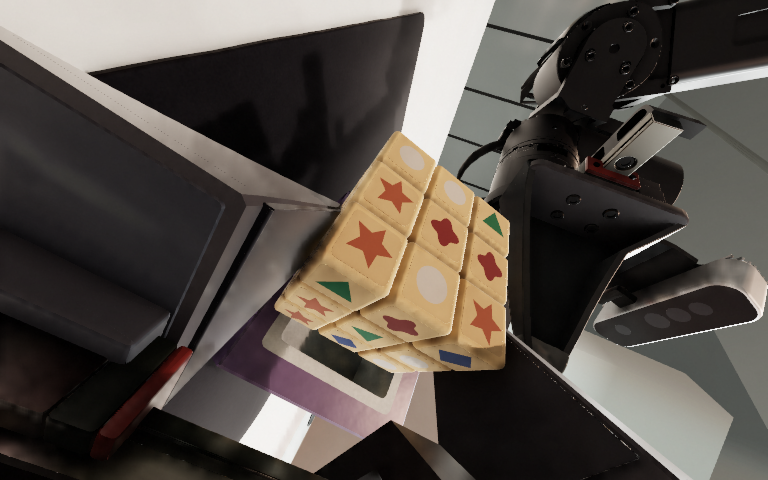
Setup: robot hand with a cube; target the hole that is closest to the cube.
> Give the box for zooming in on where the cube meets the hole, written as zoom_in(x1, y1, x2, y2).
zoom_in(130, 100, 490, 460)
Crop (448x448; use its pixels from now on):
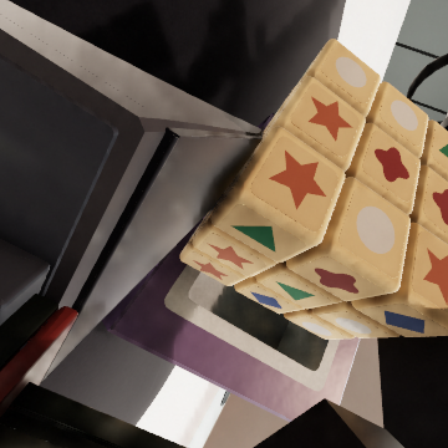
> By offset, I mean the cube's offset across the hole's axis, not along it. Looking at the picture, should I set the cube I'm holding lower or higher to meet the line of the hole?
lower
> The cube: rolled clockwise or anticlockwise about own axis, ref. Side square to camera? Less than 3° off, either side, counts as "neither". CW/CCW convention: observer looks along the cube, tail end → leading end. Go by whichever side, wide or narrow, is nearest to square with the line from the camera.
anticlockwise
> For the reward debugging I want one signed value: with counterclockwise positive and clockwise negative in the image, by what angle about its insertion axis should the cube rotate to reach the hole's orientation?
-2°
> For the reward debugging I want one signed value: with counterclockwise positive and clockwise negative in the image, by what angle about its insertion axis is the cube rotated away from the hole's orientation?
2°
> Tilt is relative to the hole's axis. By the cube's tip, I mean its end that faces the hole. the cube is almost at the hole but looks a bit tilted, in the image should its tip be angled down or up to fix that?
its tip should be angled up.
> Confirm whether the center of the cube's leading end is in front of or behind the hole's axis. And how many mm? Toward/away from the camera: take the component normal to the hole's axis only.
in front, 4.8 mm
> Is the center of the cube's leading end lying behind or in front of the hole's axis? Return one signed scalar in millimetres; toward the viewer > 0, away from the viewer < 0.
4.8
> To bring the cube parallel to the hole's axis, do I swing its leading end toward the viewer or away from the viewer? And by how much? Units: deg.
toward, 4°
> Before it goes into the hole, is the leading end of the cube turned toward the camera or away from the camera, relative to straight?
away
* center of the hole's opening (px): [293, 263]
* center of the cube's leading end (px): [288, 230]
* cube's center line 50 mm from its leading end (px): [371, 177]
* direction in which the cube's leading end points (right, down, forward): [-0.50, 0.41, 0.76]
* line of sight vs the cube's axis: 30°
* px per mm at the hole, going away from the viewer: 2.1
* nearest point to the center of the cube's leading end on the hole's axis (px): [304, 262]
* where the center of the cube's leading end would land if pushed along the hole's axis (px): [278, 232]
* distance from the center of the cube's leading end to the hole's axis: 13.6 mm
